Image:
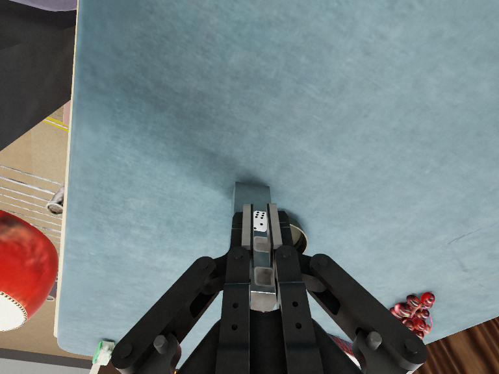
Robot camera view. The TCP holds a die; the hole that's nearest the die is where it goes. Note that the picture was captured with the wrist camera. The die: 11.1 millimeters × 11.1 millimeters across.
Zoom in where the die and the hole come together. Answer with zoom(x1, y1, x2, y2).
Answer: zoom(200, 180, 300, 280)
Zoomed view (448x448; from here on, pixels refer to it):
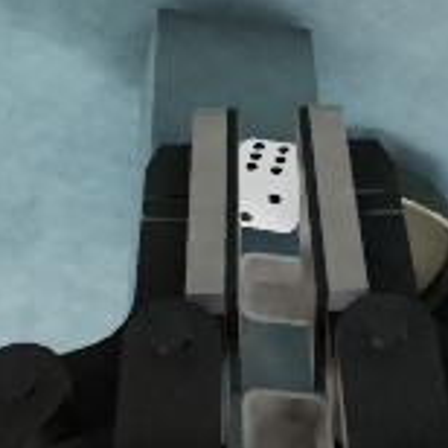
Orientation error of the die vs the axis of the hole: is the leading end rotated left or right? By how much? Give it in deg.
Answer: Right, 14°
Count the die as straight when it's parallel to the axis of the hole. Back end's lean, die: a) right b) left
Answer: b
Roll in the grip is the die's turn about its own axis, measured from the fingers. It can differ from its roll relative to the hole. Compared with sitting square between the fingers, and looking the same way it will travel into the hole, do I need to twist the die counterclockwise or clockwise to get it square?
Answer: counterclockwise
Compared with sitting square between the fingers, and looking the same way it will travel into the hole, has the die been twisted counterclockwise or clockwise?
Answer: clockwise
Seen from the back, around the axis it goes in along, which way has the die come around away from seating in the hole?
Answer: Clockwise
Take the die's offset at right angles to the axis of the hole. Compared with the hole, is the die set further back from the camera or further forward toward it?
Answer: Further forward
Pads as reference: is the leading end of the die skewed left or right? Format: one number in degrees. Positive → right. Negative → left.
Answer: 0
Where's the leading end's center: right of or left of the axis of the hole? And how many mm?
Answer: Left, 6 mm
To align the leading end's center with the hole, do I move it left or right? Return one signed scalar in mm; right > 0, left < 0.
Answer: 6
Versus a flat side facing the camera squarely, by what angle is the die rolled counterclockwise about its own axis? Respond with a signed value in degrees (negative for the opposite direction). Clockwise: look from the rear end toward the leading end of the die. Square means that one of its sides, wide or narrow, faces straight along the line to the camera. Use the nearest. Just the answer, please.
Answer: -14
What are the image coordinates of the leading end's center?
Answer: (268, 211)
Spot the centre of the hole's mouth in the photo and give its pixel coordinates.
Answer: (280, 288)
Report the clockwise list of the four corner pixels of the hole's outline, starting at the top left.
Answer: (244, 256), (312, 264), (317, 322), (246, 314)
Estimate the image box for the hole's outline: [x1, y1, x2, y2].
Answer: [244, 256, 317, 322]
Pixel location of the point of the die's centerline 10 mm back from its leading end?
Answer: (268, 163)
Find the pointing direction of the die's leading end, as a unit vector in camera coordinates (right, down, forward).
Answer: [0.03, 0.83, 0.55]
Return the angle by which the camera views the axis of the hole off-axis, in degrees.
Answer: 40°
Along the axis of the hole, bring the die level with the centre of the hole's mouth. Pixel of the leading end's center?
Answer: (241, 294)
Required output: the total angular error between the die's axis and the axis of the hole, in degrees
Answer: 14°
